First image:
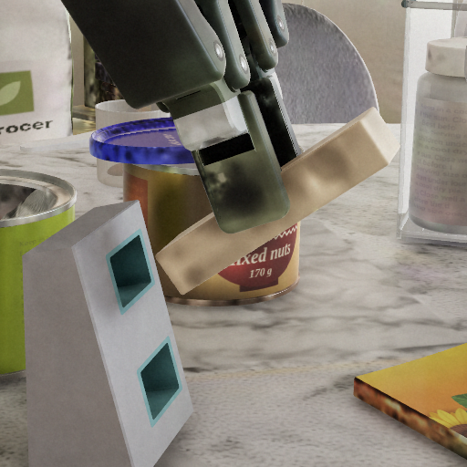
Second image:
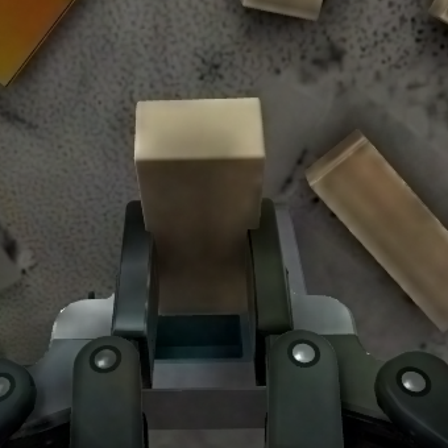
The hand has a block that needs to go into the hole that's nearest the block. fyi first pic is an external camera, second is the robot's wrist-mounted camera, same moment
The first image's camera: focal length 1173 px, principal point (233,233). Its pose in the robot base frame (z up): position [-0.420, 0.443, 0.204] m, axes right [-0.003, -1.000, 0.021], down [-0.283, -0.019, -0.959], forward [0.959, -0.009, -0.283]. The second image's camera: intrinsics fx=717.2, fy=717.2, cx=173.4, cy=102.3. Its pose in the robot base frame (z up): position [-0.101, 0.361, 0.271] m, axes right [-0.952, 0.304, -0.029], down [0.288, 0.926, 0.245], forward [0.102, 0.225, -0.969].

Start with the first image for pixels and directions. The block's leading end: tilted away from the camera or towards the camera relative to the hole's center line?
away
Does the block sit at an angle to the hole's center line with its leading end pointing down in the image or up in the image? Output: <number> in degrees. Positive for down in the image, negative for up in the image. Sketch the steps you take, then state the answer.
Leading end at (180,264)
50 mm back along its center line: (310,180)
If it were straight, that would be at (335,239)
The difference has a component of 62.0 px up in the image
At about 3.39 px/mm, that's 62.0 / 3.39 = 18.3 mm
Its tail end leans asin(18.3 / 50) = 21° that way, so its leading end points down in the image
Answer: 21
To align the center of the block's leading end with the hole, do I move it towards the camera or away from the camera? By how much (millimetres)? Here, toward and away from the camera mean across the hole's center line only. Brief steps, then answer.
The first image: leading end at (180,264), hole at (131,270)
The second image: leading end at (204,290), hole at (195,335)
Let g be the gap along the axis, d the offset away from the first image's camera, and s the offset downward in the first image
s ≈ 0.6 mm
In the first image it looks 15.1 mm out along the axis: 0.92 g + 0.4 d = 15.1
In the second image it looks 3.0 mm across the axis (right is positive): -0.97 d + 0.26 s = 3.0
Solving: g = 17.7 mm, d = -2.9 mm
Answer: 2.9 mm away
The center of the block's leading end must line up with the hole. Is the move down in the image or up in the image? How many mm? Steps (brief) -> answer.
Leading end at (180,264), hole at (131,270)
Gap along the axis ≈ 17.8 mm
Pushed straight in, it lands at (127,272)
Its miss has a component of 1.9 px down in the image
Scale that way ≈ 3.17 px/mm
Offset = 1.9 / 3.17 = 0.6 mm
Answer: 0.6 mm up
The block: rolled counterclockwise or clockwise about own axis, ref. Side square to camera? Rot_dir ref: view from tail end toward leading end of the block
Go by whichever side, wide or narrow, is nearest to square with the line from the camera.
counterclockwise
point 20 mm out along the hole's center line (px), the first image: (189,260)
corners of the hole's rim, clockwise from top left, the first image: (109,258), (139,234), (151,281), (122,308)
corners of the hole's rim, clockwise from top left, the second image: (150,315), (239,313), (243,357), (147,359)
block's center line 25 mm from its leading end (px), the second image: (203,248)
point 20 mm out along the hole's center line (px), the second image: (193,284)
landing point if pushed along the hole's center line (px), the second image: (205,336)
